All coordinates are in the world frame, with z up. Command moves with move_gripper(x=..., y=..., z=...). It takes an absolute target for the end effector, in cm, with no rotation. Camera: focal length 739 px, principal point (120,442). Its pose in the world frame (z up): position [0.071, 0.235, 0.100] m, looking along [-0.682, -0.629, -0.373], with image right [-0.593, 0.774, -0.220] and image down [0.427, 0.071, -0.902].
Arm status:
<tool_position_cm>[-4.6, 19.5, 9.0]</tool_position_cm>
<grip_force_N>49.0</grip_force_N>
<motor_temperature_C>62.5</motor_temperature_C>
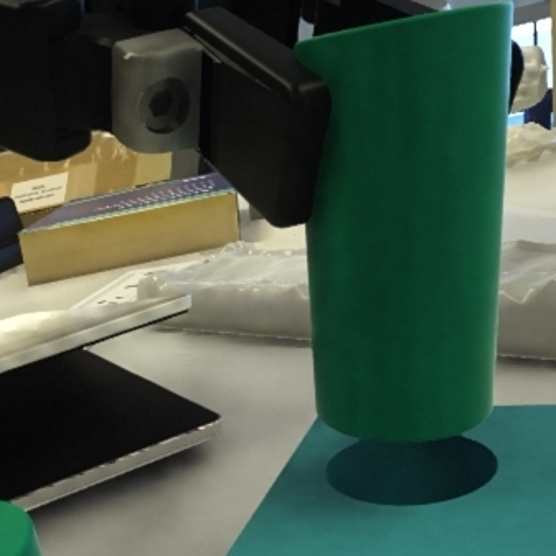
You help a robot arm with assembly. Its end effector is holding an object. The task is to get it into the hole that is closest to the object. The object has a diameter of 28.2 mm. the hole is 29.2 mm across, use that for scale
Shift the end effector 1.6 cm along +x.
move_gripper(x=-3.0, y=19.5, z=9.0)

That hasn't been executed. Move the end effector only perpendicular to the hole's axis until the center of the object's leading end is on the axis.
move_gripper(x=-4.9, y=19.4, z=9.0)
